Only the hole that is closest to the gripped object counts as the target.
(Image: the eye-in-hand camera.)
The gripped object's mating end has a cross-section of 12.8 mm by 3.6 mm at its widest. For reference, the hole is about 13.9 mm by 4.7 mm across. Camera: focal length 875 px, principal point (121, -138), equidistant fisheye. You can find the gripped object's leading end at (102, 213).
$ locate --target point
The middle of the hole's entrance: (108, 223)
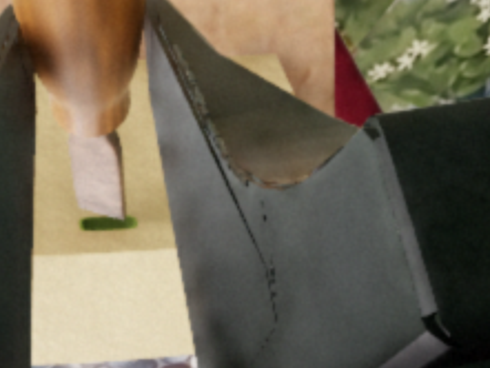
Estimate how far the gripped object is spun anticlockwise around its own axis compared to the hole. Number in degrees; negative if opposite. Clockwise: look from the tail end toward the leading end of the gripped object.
-24
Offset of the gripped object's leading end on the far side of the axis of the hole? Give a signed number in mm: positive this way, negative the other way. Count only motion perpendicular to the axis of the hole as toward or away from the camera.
-1
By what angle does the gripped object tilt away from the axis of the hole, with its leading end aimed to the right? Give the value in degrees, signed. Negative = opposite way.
+3
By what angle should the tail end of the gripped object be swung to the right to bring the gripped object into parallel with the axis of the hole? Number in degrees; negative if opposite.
+3
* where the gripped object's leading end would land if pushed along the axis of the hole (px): (101, 224)
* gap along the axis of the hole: 4 mm
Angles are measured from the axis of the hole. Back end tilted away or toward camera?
toward
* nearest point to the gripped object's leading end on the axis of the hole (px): (109, 212)
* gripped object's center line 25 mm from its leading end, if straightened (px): (106, 145)
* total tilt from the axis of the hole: 26°
